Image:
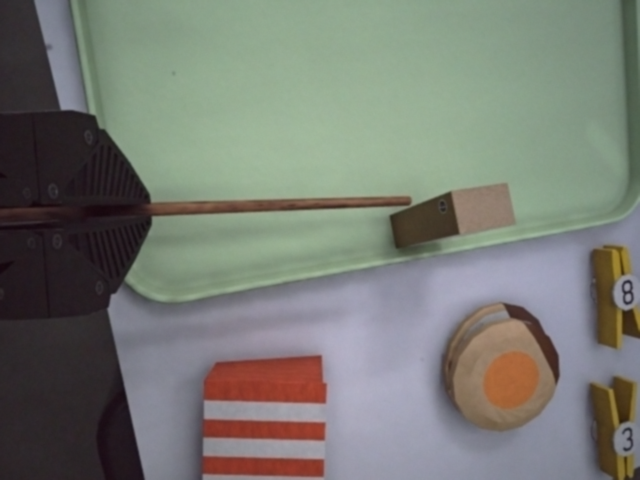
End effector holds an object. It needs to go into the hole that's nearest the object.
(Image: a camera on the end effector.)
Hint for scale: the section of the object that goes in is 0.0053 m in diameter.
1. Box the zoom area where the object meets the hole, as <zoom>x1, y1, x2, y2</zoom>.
<zoom>330, 130, 450, 250</zoom>
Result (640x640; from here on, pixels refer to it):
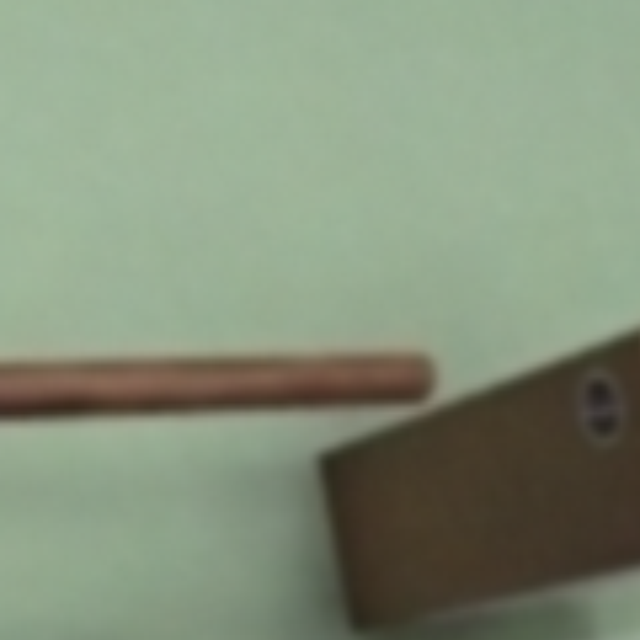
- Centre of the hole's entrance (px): (600, 408)
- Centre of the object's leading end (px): (426, 377)
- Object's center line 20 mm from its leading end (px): (240, 384)
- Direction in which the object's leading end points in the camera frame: [0.95, -0.06, 0.32]
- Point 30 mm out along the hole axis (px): (320, 451)
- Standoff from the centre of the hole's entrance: 14 mm
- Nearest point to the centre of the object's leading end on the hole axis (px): (475, 427)
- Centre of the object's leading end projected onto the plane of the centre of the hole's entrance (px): (549, 359)

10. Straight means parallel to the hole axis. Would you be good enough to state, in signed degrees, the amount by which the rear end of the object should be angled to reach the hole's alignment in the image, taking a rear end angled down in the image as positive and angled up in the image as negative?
+6°

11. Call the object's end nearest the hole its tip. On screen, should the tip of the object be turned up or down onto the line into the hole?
up

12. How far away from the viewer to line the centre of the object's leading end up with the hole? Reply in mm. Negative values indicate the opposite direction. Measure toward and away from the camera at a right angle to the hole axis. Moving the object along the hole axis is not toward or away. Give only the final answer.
-8

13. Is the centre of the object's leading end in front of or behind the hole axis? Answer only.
Behind

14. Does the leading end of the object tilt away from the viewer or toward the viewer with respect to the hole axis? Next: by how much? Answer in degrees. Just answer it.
Away, 1°

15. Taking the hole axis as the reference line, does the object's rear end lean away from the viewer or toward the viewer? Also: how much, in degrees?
Toward, 1°

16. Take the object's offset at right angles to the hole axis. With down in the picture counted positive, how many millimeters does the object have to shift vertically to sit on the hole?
5 mm

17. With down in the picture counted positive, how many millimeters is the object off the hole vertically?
-5 mm
